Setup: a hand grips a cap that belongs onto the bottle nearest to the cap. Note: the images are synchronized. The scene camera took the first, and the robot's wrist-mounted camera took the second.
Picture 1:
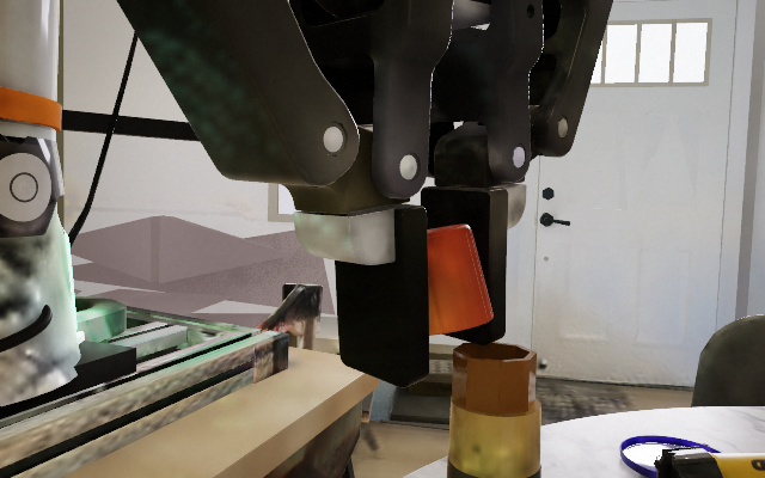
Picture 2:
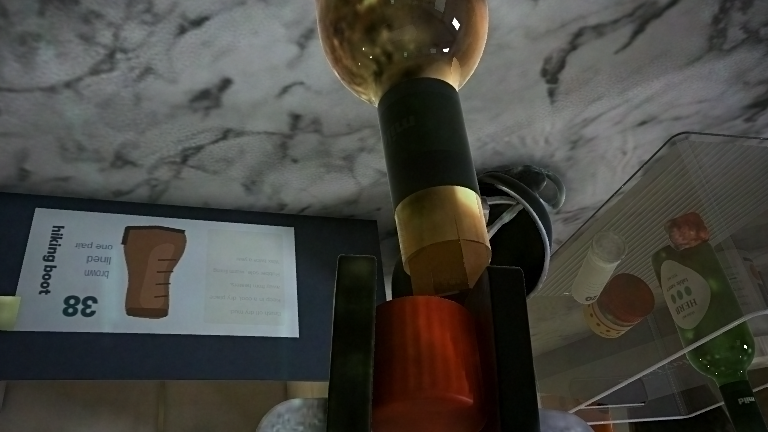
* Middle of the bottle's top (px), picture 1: (494, 350)
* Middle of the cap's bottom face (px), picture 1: (441, 324)
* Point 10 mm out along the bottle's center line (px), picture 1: (495, 307)
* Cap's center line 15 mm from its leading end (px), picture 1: (430, 258)
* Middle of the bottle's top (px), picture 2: (456, 306)
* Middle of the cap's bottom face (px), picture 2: (417, 326)
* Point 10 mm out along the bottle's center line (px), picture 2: (465, 350)
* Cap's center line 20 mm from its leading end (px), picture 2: (424, 421)
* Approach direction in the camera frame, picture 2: [-0.12, -0.86, 0.50]
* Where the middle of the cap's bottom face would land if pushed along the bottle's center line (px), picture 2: (413, 296)
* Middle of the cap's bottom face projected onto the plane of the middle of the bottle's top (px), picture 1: (441, 352)
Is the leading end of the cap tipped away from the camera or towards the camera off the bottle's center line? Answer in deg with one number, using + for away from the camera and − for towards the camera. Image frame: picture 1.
-1
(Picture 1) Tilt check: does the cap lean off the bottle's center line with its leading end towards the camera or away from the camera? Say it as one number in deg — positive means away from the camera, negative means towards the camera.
-1
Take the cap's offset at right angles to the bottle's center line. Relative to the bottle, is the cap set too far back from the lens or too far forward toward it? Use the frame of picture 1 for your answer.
Too far forward toward the lens, 4.4 mm.
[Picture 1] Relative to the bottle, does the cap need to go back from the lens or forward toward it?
Back from the lens, 4.4 mm.
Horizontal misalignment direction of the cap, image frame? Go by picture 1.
left
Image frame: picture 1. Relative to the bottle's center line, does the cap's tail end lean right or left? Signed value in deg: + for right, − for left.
-11
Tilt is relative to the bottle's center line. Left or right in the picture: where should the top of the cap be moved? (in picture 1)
Right
